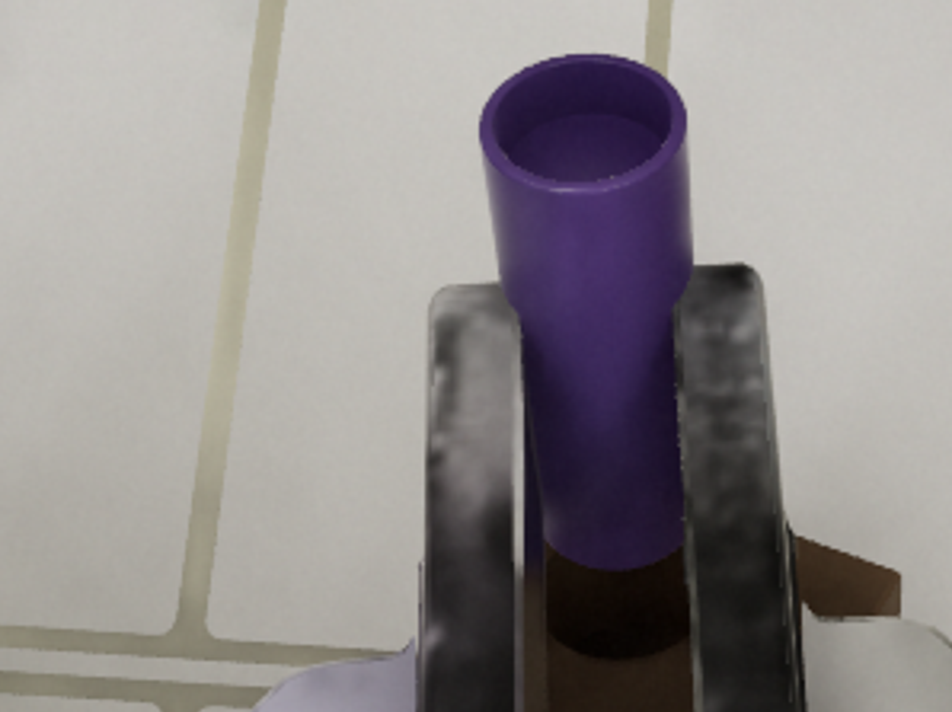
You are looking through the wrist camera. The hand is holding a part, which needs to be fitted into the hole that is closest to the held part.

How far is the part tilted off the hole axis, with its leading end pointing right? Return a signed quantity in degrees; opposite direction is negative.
0

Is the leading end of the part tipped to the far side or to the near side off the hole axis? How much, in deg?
9 deg to the far side

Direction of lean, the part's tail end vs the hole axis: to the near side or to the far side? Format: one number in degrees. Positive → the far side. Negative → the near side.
-9

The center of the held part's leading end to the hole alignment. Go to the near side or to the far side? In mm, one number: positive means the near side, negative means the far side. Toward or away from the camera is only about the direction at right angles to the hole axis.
1

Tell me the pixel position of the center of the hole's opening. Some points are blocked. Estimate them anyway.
[624, 589]

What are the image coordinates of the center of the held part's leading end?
[618, 500]

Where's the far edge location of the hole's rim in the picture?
[618, 525]

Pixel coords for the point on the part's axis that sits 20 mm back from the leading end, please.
[604, 347]

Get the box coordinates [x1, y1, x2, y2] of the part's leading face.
[532, 432, 704, 571]

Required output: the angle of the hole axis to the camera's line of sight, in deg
42

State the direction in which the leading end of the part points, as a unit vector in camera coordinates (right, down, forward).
[0.01, 0.68, 0.73]

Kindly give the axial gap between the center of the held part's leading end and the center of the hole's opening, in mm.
11

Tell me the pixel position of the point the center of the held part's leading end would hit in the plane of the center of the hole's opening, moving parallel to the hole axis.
[626, 584]

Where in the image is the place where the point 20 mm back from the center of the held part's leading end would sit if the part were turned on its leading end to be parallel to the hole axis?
[601, 320]
